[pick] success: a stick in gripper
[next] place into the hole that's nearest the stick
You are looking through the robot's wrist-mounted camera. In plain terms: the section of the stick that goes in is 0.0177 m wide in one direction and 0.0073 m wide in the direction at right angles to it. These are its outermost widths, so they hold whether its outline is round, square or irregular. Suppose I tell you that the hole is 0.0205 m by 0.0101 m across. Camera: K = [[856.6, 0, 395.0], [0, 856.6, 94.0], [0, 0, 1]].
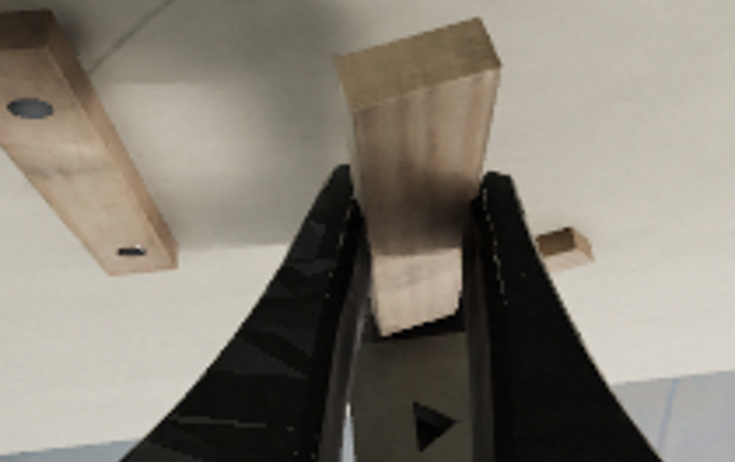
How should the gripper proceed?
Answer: Turn the stick 11° clockwise, as seen from its rear end. Then slide it straight in.
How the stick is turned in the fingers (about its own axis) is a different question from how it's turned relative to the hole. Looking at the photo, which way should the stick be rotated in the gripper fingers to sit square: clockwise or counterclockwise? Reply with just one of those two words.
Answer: clockwise
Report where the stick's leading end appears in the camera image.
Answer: [413, 309]
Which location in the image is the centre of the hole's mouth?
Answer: [415, 310]
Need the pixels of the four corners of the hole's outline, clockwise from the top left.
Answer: [367, 293], [457, 282], [464, 327], [372, 338]
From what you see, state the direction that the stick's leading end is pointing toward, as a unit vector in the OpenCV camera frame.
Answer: [0.01, 0.47, 0.88]
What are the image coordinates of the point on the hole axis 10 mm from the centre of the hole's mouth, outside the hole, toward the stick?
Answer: [416, 298]
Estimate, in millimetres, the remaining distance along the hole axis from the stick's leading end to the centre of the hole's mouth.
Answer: Can't tell exactly when looking along the axis: probably 0 to 18 mm. A look from the side would settle it.
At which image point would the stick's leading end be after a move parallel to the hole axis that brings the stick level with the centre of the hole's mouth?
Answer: [413, 310]
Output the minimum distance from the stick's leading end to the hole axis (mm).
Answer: 0.4 mm
